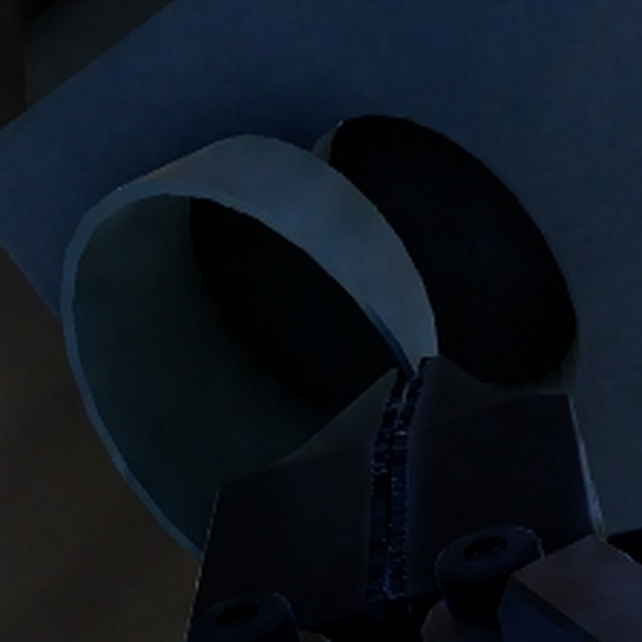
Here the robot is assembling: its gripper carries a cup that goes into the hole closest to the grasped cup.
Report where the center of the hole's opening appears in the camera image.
[439, 281]
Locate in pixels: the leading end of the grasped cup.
[312, 280]
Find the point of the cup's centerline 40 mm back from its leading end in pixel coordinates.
[268, 386]
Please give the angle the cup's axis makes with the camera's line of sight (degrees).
15°
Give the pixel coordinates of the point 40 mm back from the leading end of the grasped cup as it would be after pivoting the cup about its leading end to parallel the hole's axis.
[255, 361]
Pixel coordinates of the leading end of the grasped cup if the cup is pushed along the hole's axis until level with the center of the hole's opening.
[322, 266]
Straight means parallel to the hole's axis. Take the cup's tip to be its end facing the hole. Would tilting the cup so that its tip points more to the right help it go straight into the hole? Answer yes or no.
yes
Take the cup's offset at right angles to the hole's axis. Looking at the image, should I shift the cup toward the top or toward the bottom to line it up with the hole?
Shift it toward the bottom of the image.
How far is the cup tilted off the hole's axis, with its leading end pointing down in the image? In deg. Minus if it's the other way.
-3
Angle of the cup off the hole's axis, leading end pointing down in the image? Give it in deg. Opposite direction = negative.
-3
